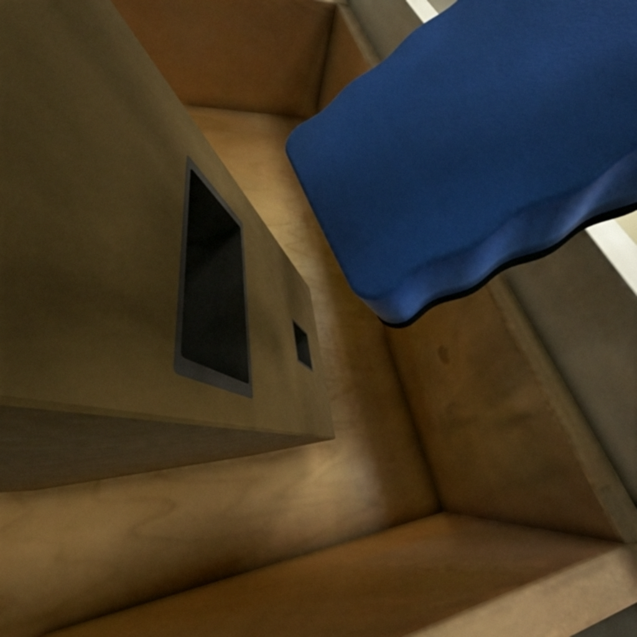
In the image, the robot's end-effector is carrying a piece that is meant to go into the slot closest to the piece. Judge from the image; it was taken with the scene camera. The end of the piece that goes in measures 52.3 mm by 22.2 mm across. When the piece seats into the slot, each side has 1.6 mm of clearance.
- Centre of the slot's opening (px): (219, 273)
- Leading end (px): (330, 236)
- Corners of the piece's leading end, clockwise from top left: (278, 144), (318, 198), (383, 329), (352, 302)
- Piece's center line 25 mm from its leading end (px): (425, 174)
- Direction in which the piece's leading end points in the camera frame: [-0.83, 0.47, 0.29]
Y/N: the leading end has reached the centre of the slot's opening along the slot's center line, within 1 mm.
No
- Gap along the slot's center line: 31.3 mm
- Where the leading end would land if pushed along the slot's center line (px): (220, 275)
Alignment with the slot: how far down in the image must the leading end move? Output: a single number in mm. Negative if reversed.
-0.5
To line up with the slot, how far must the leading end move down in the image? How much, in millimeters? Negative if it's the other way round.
-0.5
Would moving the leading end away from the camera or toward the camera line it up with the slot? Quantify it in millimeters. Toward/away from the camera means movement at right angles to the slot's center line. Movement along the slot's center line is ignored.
Toward, 0.3 mm
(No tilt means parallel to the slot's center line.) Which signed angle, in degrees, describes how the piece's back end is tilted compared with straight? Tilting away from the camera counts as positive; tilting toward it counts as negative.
-1.9°
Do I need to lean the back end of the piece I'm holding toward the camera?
No.
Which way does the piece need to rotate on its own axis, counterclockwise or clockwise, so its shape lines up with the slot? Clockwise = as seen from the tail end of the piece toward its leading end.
Clockwise
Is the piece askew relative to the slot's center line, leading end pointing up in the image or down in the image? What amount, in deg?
Down, 13.9 degrees
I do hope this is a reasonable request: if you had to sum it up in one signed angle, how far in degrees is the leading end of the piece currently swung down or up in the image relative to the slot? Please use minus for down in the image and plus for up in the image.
-13.9°
